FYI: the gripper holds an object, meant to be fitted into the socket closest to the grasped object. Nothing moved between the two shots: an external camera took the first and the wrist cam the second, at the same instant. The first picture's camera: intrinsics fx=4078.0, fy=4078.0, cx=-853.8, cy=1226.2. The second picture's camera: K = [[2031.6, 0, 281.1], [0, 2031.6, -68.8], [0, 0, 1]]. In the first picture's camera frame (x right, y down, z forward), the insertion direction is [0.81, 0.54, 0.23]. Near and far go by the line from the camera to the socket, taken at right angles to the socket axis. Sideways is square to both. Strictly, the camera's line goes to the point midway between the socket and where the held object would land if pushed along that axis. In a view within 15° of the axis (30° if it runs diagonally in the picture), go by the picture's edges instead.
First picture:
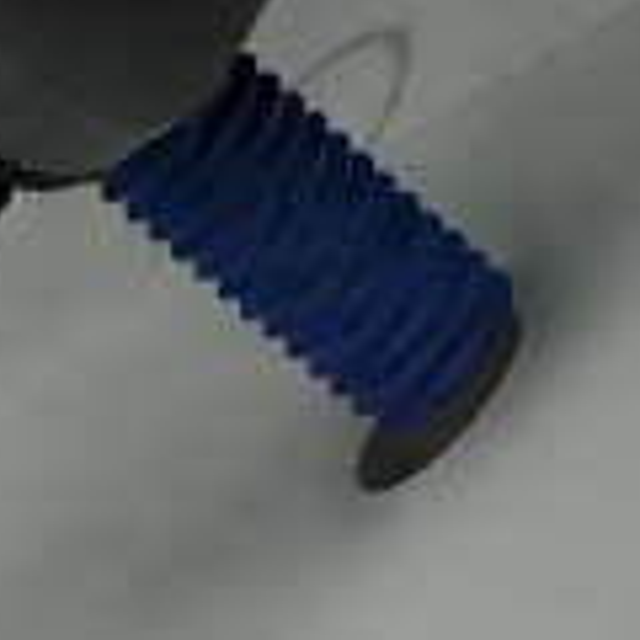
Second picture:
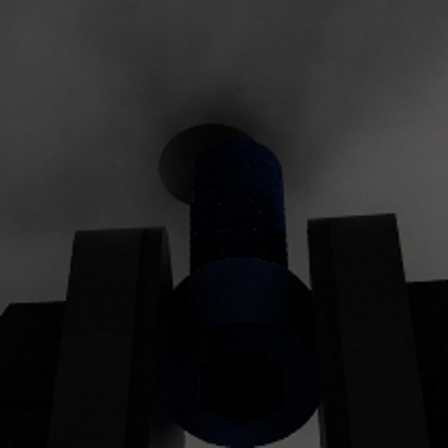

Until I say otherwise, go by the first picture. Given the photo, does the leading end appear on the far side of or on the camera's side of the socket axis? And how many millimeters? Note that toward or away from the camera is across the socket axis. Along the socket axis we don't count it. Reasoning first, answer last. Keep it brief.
The first picture: leading end at (444, 356), socket at (435, 399)
The second picture: leading end at (236, 173), socket at (211, 167)
Let g be the gap along the axis, d the offset away from the first picture's camera, and s the offset downward in the first picture
s ≈ -1.5 mm
In the first picture it looks 0.9 mm out along the axis: 0.93 g + 0.36 d = 0.9
In the second picture it looks 2.1 mm across the axis (right is positive): -0.83 d - 0.56 s = 2.1
Solving: g = 1.6 mm, d = -1.5 mm
=> 1.5 mm to the camera's side

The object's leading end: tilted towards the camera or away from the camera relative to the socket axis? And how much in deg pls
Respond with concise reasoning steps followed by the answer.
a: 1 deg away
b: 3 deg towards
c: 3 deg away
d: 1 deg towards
If it were straight, the object would be seen about 69° from end-on
It's seen about 72° from end-on
Its back end leans 72 - 69 = 3° away from the camera, so its leading end points towards the camera
=> b

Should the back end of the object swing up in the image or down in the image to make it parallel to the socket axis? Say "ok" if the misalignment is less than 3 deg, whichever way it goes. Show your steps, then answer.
Leading end at (444, 356)
10 mm back along its center line: (265, 203)
If it were straight, that would be at (262, 211)
The difference has a component of 8.2 px up in the image
At about 26.34 px/mm, that's 8.2 / 26.34 = 0.3 mm
Its back end leans asin(0.3 / 10) = 2° that way, so its leading end points down in the image
=> ok

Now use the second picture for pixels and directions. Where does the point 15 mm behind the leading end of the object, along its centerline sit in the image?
(239, 280)

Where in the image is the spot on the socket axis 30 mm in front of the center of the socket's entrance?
(221, 412)

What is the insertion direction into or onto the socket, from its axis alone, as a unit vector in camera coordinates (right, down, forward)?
[-0.05, -0.51, 0.86]

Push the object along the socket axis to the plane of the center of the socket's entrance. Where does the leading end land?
(235, 163)

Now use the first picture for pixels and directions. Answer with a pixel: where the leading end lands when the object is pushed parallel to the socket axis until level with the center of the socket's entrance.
(471, 378)
